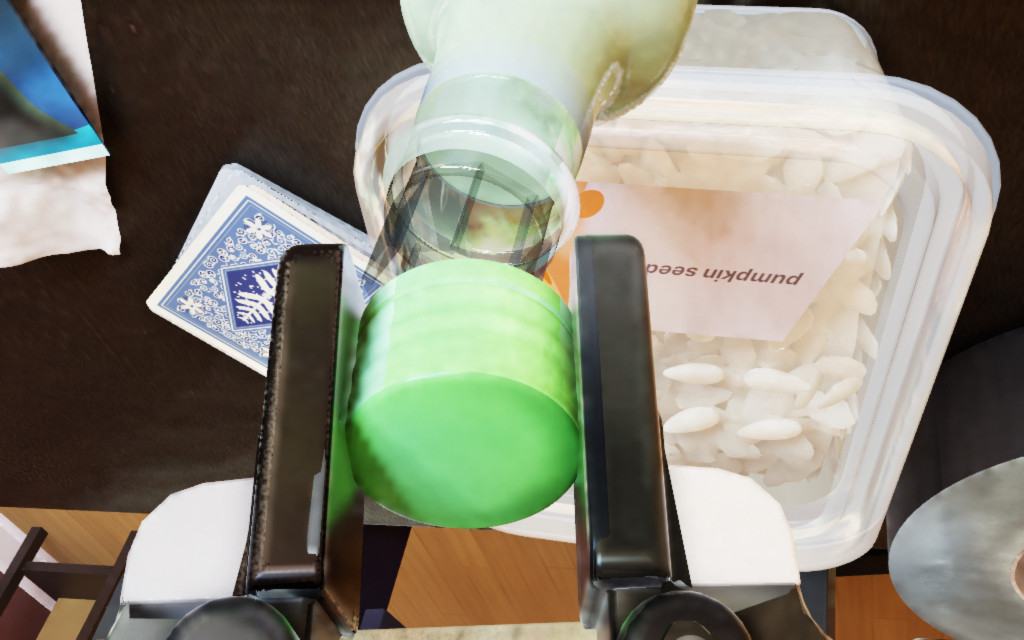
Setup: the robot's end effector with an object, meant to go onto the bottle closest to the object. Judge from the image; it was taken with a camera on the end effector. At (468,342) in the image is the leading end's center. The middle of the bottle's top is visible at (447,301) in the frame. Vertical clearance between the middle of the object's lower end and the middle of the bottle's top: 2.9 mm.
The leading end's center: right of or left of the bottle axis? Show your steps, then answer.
Leading end at (468,342), bottle at (447,301)
Gap along the axis ≈ 2.9 mm
Pushed straight on, it lands at (474,323)
Its miss has a component of 32.6 px right
Scale that way ≈ 8.48 px/mm
Offset = 32.6 / 8.48 = 3.8 mm
So: right
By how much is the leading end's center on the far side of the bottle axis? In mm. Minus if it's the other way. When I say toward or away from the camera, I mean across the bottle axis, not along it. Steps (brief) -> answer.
Leading end at (468,342), bottle at (447,301)
Gap along the axis ≈ 2.9 mm
Pushed straight on, it lands at (474,323)
Its miss has a component of 13.0 px farther from the camera
Scale that way ≈ 5.35 px/mm
Offset = 13.0 / 5.35 = 2.4 mm
So: 2.4
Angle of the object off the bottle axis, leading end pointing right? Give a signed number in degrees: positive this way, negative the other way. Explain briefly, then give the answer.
Leading end at (468,342)
10 mm back along its center line: (465,404)
If it were straight, that would be at (448,410)
The difference has a component of 14.5 px right
At about 9.06 px/mm, that's 14.5 / 9.06 = 1.6 mm
Its back end leans asin(1.6 / 10) = 9° that way, so its leading end points left
So: -9
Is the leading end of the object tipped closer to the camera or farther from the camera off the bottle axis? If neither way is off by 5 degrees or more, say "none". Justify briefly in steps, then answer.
Leading end at (468,342)
10 mm back along its center line: (465,404)
If it were straight, that would be at (448,410)
The difference has a component of 8.3 px closer to the camera
At about 5.09 px/mm, that's 8.3 / 5.09 = 1.6 mm
Its back end leans asin(1.6 / 10) = 9° that way, so its leading end points farther from the camera
So: farther
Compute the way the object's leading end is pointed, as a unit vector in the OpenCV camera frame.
[0.00, -0.67, 0.74]
